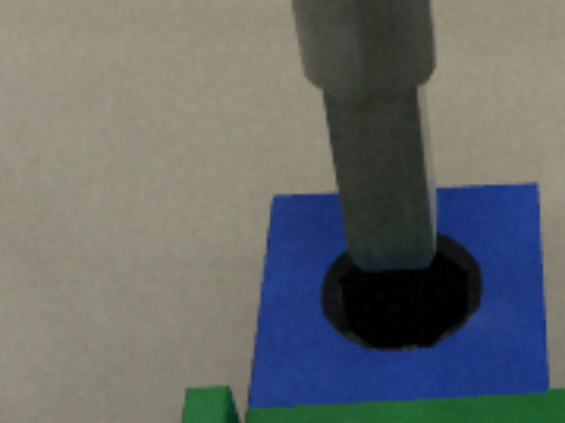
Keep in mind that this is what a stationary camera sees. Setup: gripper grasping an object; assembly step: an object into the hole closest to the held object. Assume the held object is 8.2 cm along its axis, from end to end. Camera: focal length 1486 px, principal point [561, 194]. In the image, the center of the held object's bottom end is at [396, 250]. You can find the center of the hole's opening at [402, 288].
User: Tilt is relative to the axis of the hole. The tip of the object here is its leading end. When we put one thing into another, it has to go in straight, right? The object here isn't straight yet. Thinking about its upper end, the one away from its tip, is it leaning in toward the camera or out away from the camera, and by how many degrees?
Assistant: Out away from the camera, 6 degrees.
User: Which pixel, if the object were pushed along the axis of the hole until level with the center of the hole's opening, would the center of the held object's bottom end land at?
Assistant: [404, 300]
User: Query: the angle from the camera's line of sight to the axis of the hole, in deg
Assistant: 41°
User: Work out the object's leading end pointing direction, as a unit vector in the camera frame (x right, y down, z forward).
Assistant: [0.03, 0.77, 0.63]
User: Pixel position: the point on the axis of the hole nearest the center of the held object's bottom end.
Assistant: [394, 237]
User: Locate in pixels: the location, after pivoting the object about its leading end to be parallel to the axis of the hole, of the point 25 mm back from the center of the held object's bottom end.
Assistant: [366, 47]
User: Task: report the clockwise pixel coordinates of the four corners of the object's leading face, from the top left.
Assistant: [361, 228], [434, 224], [433, 273], [357, 277]
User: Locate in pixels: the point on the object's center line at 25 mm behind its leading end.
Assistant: [366, 27]
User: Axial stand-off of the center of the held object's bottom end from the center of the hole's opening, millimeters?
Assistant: 7.4 mm
